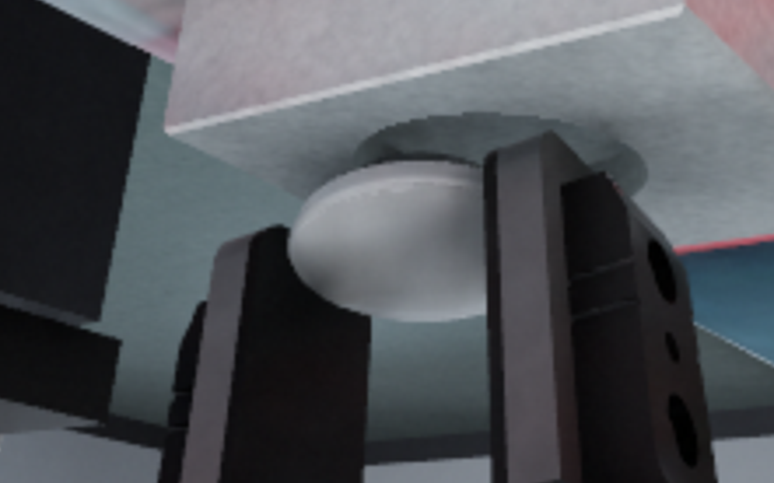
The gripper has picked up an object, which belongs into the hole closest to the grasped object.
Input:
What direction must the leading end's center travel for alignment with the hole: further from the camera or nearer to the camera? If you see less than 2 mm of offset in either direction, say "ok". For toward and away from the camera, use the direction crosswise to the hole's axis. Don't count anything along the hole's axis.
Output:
Nearer

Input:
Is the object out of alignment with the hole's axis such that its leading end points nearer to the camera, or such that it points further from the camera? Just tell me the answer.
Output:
Further

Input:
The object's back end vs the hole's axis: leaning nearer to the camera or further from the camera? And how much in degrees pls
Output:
Nearer, 13°

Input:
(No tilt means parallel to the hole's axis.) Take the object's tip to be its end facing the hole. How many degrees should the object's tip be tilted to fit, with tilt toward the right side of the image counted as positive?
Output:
3°

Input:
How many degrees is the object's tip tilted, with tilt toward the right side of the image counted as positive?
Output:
-3°

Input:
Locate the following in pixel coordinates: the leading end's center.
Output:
[422, 200]

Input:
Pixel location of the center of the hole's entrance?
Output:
[499, 172]

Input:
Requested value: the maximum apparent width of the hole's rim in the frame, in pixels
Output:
296 px

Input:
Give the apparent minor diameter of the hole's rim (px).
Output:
106 px

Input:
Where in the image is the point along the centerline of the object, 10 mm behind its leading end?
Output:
[421, 277]

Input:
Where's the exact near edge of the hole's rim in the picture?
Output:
[506, 114]

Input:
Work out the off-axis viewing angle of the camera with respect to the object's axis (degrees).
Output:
57°

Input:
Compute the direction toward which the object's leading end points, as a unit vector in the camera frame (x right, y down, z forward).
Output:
[0.00, -0.73, 0.68]

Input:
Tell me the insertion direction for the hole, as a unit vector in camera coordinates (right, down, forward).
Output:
[0.06, -0.87, 0.49]

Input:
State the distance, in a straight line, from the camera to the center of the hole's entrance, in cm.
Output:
15.0 cm

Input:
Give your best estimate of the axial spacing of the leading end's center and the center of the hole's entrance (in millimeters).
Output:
3 mm

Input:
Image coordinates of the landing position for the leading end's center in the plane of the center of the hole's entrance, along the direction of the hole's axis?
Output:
[424, 179]
